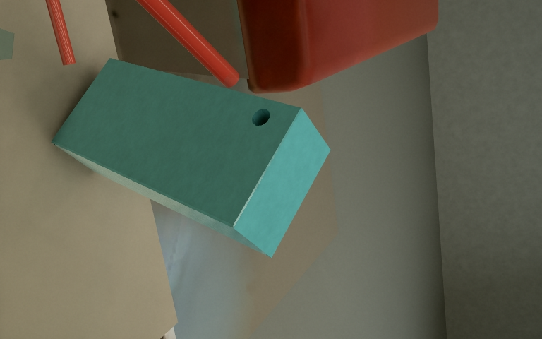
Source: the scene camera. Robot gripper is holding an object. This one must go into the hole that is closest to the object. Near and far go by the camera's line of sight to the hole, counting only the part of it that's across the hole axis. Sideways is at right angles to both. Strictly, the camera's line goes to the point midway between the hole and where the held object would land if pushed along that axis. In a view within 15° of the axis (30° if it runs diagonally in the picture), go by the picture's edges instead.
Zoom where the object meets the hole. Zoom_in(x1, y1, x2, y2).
zoom_in(160, 0, 330, 170)
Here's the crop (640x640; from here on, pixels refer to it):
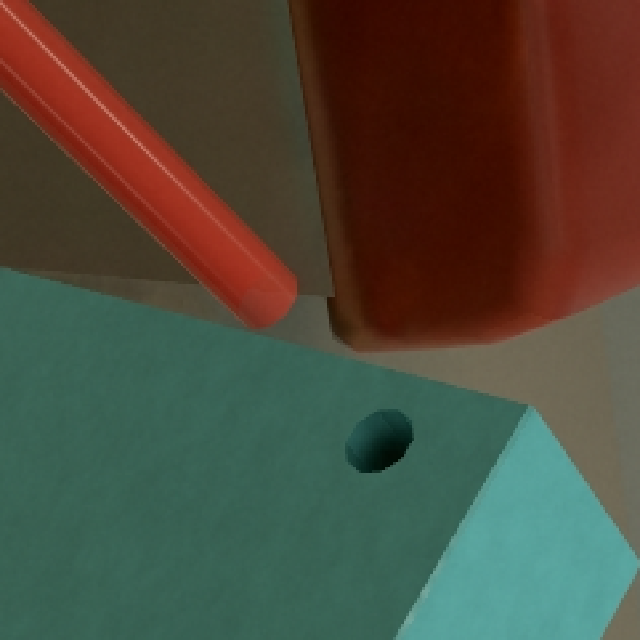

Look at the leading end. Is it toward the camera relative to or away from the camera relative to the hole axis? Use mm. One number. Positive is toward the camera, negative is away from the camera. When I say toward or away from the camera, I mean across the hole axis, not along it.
6.8

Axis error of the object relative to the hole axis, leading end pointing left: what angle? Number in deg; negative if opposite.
-5

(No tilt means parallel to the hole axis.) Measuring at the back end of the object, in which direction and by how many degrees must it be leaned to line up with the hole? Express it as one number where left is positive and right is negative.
-5°

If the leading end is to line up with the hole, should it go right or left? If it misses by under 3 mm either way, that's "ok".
ok

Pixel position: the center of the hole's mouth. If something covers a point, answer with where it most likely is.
(379, 440)

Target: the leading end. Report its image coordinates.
(268, 299)

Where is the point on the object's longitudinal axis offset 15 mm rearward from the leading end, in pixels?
(150, 181)

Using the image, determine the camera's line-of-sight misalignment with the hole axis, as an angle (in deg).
44°

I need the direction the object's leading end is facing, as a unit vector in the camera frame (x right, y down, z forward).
[0.51, 0.43, 0.74]

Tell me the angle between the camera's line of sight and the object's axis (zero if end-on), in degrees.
51°

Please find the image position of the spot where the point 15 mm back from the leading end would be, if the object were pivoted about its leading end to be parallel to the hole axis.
(166, 174)

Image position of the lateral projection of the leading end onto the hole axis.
(229, 257)

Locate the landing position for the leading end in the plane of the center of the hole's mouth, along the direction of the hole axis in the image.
(417, 482)
